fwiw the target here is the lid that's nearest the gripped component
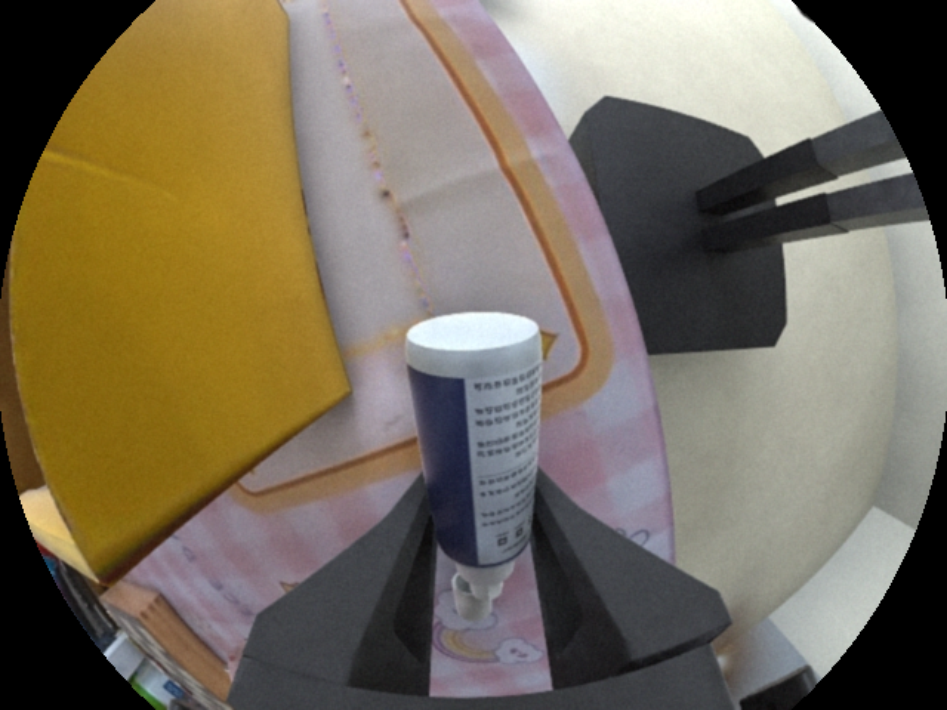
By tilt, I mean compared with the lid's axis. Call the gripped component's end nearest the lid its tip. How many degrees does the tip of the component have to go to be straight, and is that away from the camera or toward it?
14°, toward the camera
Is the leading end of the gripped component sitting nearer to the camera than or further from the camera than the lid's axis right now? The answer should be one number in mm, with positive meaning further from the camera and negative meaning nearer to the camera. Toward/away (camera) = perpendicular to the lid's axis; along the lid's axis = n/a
-9
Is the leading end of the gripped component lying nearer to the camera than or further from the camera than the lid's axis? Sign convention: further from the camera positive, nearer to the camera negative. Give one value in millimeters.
-9
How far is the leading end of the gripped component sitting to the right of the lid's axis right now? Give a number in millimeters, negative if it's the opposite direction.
6
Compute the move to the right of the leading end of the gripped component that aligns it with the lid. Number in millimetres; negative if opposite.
-6
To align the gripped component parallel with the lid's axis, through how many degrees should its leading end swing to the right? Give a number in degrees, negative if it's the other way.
-1
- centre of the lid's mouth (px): (472, 581)
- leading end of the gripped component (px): (486, 587)
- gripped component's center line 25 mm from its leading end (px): (485, 557)
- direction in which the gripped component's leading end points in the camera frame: [0.05, 0.93, 0.36]
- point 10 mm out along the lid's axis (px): (471, 566)
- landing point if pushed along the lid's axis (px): (486, 594)
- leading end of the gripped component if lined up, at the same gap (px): (471, 574)
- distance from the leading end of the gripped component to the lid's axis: 11 mm
